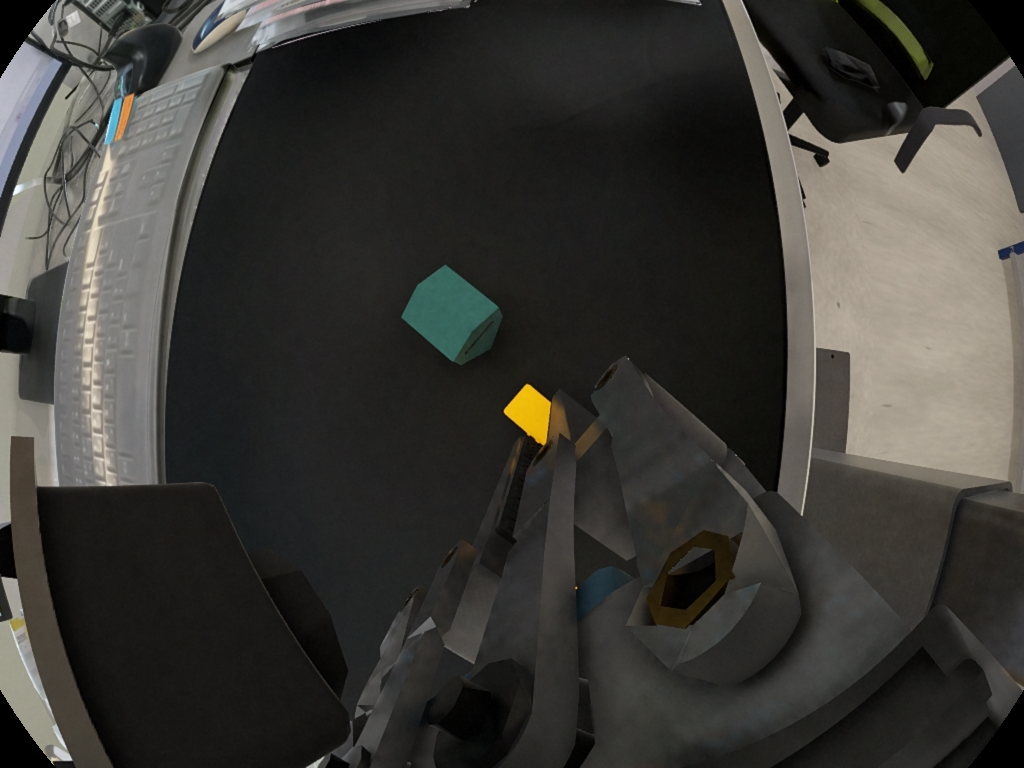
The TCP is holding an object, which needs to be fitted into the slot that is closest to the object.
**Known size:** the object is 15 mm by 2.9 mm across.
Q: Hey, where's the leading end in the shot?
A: [515, 397]

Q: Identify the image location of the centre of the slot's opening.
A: [479, 337]

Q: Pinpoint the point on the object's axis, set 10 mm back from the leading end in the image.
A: [534, 413]

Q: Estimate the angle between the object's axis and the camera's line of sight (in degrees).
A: 83°

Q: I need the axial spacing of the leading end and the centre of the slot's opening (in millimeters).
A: 26 mm

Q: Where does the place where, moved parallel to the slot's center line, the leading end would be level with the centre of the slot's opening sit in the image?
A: [465, 355]

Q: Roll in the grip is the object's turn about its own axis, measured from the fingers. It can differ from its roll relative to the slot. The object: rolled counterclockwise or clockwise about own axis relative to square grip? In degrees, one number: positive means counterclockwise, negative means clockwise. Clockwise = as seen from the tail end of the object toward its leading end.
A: -20

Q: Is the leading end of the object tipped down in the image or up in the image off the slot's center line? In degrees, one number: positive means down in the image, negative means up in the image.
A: 0

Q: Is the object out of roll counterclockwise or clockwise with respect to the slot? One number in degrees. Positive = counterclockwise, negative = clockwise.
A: -8

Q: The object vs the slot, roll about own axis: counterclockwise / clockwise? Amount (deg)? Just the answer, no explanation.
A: Clockwise, 8°

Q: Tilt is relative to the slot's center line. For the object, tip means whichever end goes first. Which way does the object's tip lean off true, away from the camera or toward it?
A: Away

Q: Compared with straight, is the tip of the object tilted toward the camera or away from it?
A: The tip is tilted 3° away from the camera.
